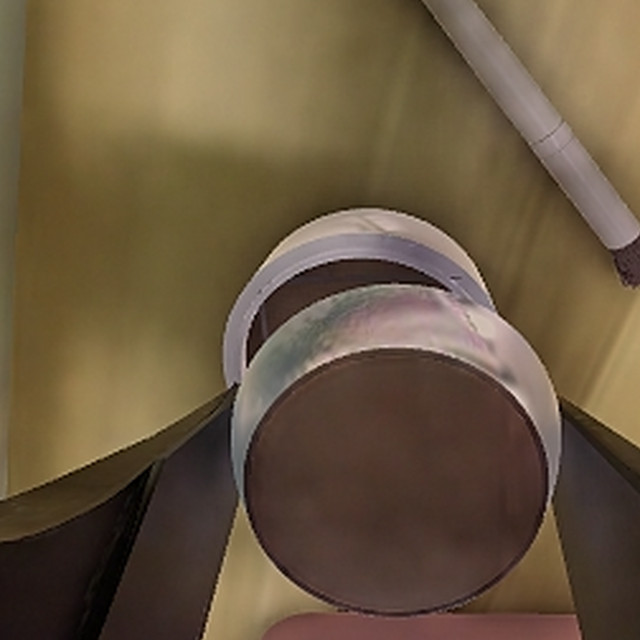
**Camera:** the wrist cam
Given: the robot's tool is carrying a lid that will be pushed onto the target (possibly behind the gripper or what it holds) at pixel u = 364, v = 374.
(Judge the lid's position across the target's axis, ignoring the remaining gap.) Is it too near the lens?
No
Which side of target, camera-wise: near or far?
Far.
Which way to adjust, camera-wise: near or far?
Near.
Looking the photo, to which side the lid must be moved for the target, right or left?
Left
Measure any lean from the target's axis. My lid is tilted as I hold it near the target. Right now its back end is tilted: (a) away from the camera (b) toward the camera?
b
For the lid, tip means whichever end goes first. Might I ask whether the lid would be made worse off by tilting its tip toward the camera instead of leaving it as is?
No
